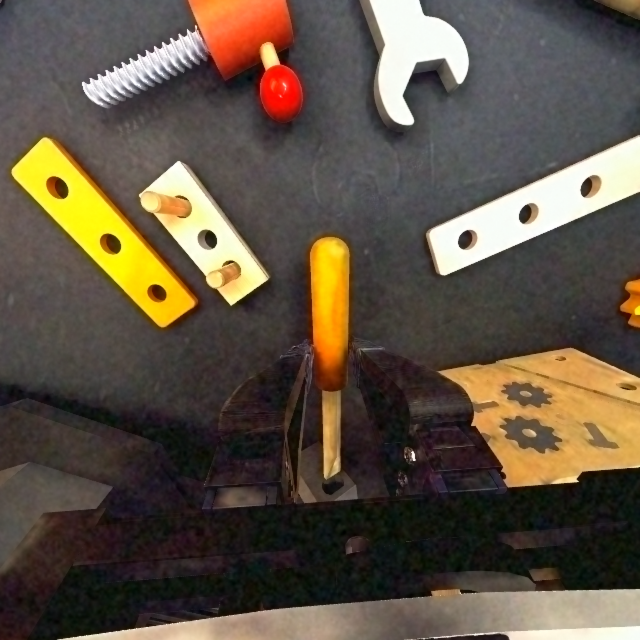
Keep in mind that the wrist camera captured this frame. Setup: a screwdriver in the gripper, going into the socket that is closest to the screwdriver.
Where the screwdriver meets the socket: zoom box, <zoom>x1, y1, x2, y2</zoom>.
<zoom>290, 430, 390, 530</zoom>
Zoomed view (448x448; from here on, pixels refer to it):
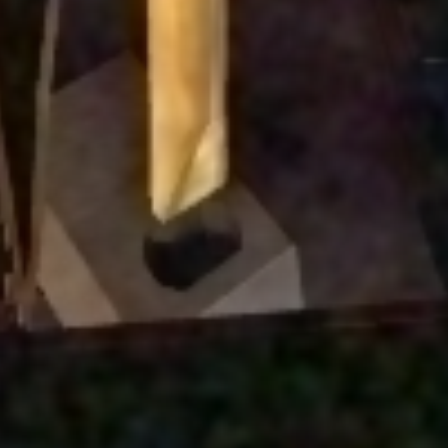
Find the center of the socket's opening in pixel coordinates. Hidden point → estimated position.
(192, 241)
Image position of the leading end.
(189, 197)
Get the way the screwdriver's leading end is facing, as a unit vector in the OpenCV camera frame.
[0.02, 0.94, 0.35]
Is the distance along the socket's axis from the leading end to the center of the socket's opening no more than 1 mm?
yes
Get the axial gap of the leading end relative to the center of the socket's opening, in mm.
0.8
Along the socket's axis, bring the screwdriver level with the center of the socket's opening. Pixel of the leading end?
(189, 201)
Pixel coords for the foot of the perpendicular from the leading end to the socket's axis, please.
(191, 238)
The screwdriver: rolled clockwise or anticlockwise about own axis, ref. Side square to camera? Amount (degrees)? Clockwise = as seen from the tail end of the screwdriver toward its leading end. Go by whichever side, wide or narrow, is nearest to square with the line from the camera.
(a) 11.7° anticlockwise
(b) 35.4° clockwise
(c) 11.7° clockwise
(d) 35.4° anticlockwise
d
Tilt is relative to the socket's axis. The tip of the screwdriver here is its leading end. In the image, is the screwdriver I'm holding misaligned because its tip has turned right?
No
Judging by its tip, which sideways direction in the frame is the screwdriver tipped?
Left
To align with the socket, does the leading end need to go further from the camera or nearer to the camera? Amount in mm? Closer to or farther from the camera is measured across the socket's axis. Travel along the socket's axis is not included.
6.7 mm nearer
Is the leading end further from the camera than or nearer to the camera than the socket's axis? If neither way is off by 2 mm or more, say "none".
further
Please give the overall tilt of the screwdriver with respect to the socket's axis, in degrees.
6.0
